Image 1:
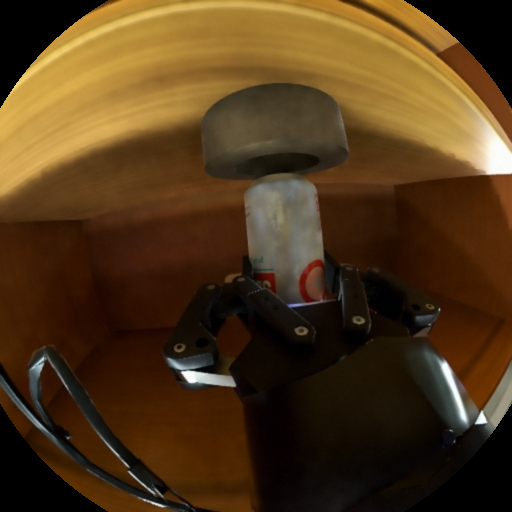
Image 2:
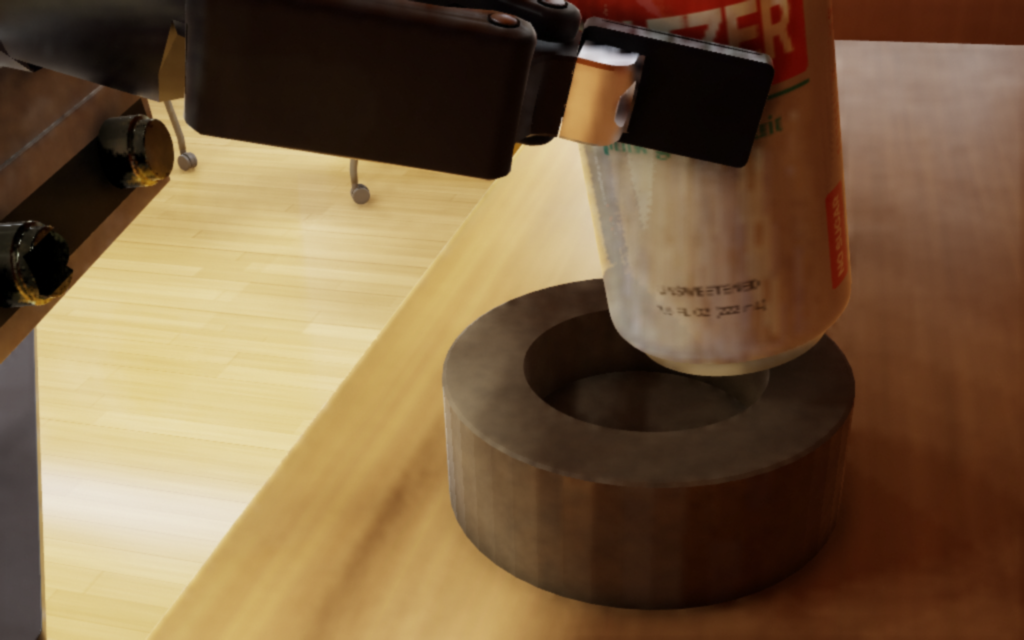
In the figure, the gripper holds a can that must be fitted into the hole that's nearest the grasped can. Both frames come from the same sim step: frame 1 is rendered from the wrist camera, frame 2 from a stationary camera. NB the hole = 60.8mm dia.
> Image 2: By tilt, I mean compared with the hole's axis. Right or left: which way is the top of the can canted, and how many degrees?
Left, 10 degrees
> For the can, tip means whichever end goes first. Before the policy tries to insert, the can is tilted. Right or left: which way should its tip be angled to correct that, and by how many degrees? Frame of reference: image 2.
Left, 10 degrees
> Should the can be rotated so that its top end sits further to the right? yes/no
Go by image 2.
yes
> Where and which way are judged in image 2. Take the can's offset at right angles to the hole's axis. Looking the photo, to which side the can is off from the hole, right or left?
Right
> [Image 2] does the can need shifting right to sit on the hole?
no
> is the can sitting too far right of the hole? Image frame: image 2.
yes
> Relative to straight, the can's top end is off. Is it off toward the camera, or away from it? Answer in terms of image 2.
toward
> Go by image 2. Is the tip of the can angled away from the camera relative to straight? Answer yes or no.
yes
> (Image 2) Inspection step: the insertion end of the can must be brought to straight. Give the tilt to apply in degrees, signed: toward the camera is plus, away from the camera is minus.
2°
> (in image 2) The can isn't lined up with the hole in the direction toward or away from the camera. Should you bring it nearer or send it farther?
Nearer
